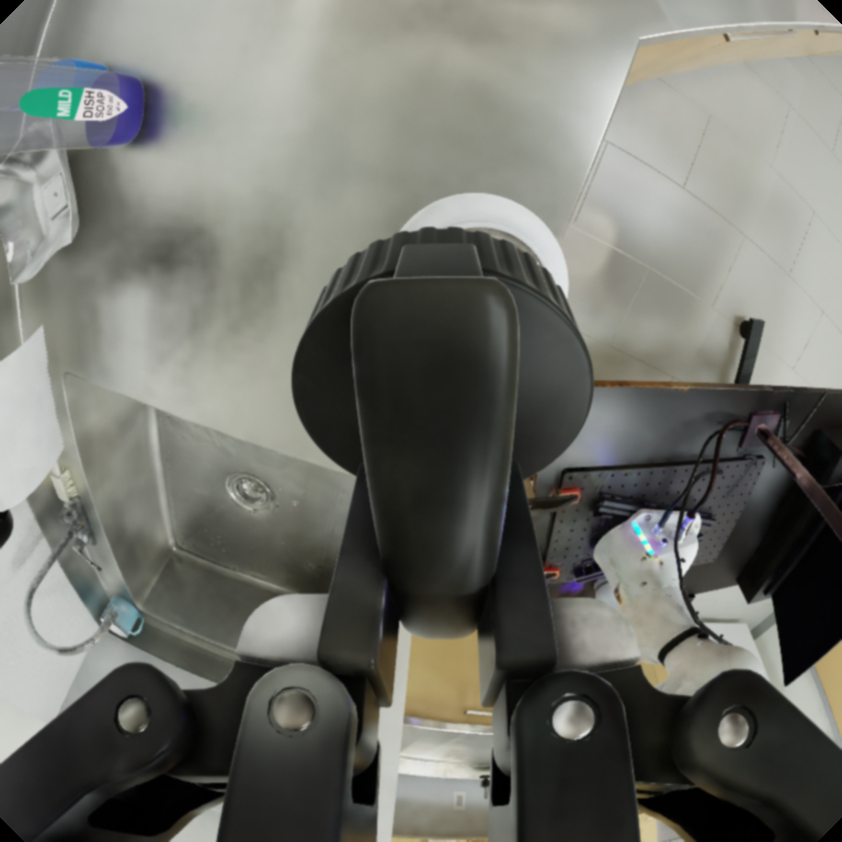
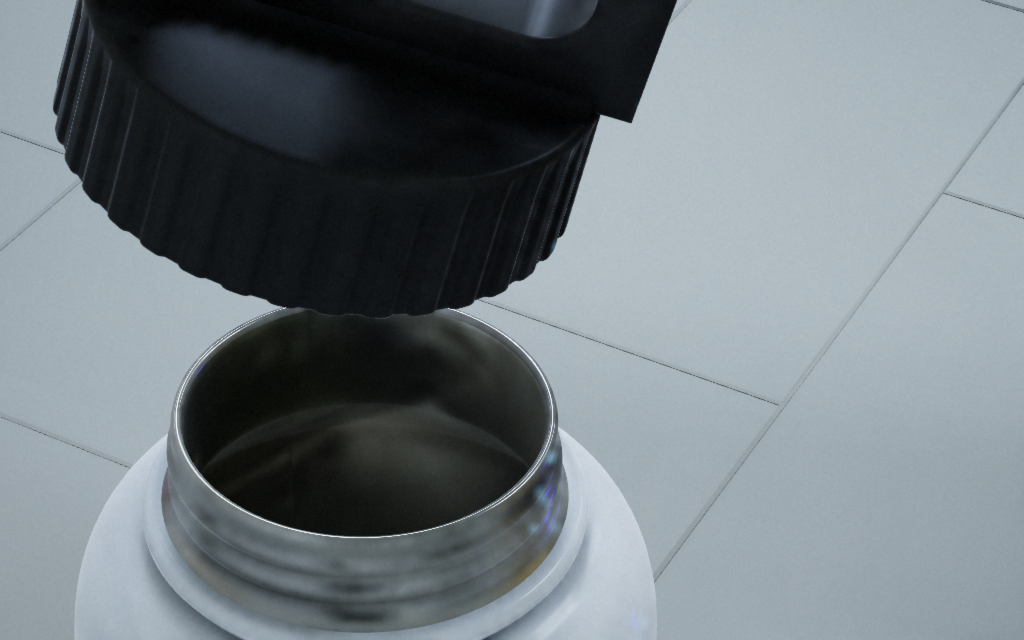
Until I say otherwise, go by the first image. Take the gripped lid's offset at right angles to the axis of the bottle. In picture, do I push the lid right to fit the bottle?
Yes
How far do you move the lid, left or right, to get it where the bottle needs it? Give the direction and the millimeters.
14 mm right
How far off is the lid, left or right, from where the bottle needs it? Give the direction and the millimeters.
14 mm left
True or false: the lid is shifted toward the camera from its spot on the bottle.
True
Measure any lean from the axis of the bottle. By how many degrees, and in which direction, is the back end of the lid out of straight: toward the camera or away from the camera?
13°, away from the camera
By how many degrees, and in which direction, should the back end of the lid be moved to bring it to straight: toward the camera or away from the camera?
13°, toward the camera
